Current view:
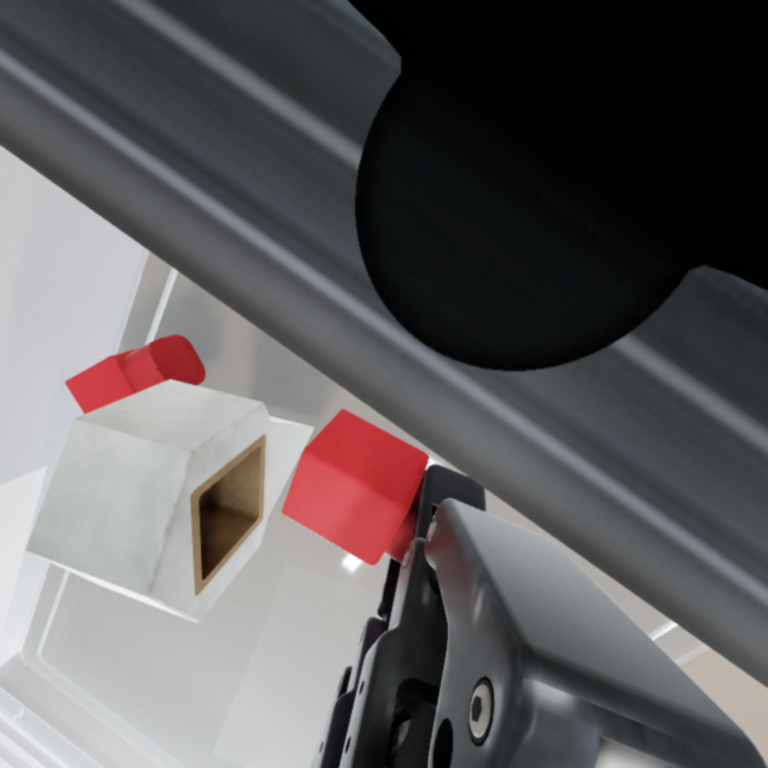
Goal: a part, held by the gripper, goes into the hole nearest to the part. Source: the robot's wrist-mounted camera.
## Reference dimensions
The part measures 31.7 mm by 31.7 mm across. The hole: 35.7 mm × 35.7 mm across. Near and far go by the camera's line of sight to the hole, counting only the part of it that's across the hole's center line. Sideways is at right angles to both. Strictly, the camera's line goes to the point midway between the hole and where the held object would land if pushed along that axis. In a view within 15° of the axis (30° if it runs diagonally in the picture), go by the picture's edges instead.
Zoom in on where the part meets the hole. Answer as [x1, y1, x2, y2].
[120, 220, 560, 660]
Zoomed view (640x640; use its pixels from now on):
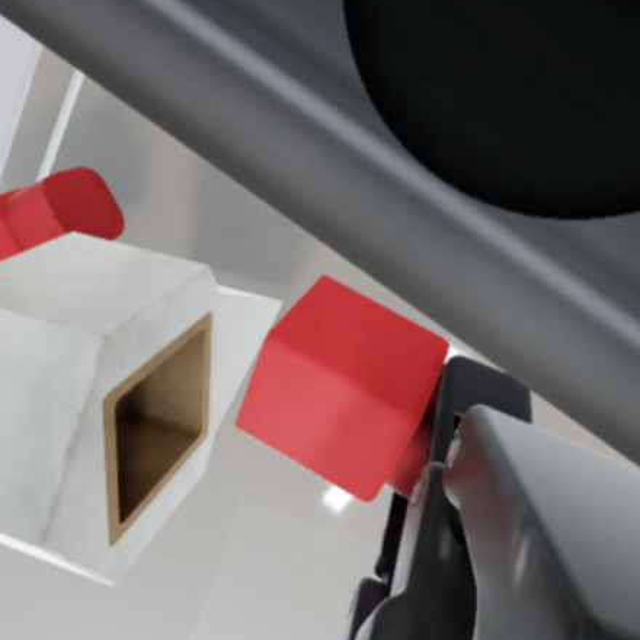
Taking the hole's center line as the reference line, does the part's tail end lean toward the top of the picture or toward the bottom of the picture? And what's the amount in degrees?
Down, 13°
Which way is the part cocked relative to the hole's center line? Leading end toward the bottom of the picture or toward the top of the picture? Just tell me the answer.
Up
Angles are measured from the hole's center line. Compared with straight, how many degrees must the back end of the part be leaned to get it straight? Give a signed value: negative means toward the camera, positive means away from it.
-9°
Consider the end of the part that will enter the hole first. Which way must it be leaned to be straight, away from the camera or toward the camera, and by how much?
Away from the camera, 9°
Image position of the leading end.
(280, 347)
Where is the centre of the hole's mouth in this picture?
(164, 420)
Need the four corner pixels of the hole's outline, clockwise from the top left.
(114, 402), (204, 326), (201, 433), (119, 526)
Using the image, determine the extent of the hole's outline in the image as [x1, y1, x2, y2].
[114, 326, 204, 526]
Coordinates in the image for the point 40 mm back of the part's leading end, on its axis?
(420, 425)
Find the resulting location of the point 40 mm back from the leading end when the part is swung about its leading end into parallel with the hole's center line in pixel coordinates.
(434, 389)
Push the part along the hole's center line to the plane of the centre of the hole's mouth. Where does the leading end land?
(196, 324)
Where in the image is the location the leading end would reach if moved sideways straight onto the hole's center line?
(250, 447)
